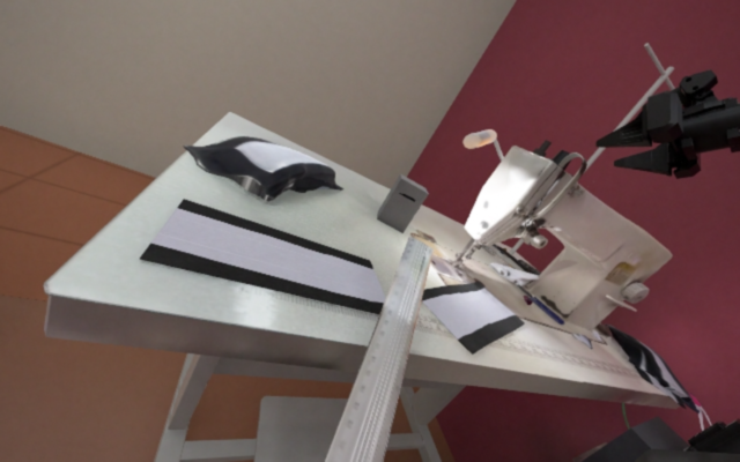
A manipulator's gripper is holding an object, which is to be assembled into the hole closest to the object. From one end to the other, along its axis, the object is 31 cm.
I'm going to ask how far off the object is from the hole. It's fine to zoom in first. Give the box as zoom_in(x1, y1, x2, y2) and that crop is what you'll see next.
zoom_in(350, 130, 520, 300)
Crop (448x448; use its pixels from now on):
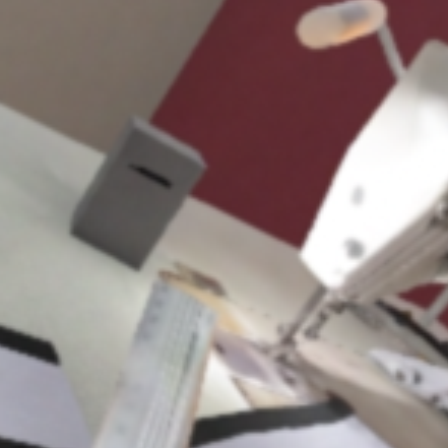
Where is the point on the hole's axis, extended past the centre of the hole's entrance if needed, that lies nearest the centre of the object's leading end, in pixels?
x=186, y=303
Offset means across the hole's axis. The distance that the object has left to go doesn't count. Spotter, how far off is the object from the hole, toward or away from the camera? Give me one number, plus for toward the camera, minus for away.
+3.3 mm
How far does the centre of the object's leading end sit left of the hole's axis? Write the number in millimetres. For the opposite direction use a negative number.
-1.3
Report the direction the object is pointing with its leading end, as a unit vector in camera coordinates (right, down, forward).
[0.32, -0.55, 0.77]
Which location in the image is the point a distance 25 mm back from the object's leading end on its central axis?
x=176, y=334
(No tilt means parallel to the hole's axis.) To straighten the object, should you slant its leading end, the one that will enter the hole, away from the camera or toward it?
away
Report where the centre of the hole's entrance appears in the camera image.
x=150, y=174
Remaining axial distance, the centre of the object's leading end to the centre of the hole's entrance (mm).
Can't tell exactly from this far: probably 183 to 234 mm. A closer look would help.
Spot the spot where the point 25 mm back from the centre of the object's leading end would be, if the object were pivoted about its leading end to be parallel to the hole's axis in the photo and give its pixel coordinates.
x=196, y=323
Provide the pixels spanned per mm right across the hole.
1.5
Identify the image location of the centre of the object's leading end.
x=188, y=295
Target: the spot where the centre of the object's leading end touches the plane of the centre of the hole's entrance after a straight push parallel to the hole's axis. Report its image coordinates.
x=151, y=169
